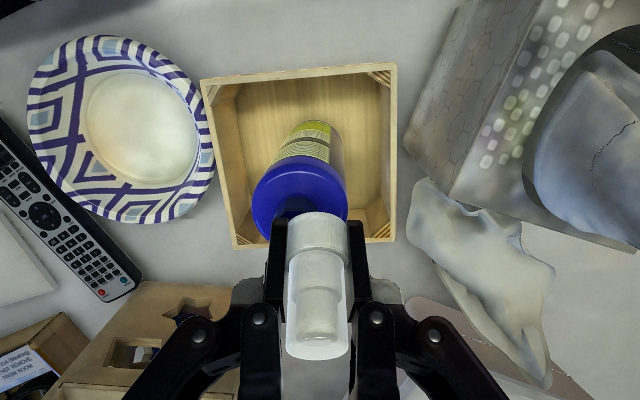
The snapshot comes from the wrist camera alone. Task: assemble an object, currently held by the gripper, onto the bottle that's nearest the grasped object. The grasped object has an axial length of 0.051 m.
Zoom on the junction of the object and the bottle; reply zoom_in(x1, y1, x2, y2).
zoom_in(200, 130, 470, 400)
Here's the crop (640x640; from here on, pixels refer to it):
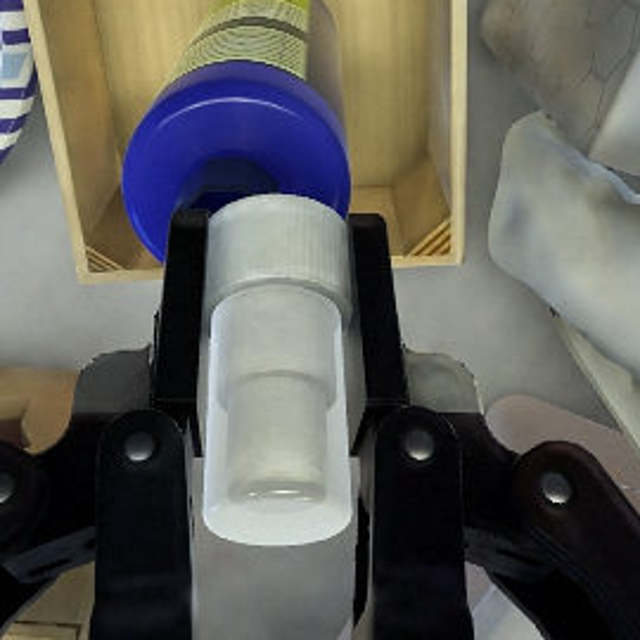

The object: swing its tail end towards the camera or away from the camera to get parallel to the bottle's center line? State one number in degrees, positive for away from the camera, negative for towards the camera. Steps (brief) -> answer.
If it were straight, the object would be seen about 28° from end-on
It's seen about 53° from end-on
Its tail end leans 53 - 28 = 25° away from the camera, so its leading end points towards the camera
Final answer: -25

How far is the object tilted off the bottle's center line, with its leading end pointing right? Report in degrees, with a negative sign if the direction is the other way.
-7

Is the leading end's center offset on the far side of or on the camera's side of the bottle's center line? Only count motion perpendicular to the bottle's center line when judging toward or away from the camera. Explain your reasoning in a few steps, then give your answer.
Leading end at (275, 240), bottle at (225, 233)
Gap along the axis ≈ 6.8 mm
Pushed straight on, it lands at (277, 224)
Its miss has a component of 17.2 px towards the camera
Scale that way ≈ 4.56 px/mm
Offset = 17.2 / 4.56 = 3.8 mm
Final answer: camera's side

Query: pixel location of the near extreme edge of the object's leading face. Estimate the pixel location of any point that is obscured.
(290, 193)

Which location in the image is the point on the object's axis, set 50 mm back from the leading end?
(277, 516)

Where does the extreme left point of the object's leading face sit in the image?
(201, 235)

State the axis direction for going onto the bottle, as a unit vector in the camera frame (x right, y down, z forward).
[0.04, -0.38, 0.93]

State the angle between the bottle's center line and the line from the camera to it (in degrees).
28°

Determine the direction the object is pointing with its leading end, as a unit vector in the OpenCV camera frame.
[-0.01, -0.74, 0.67]
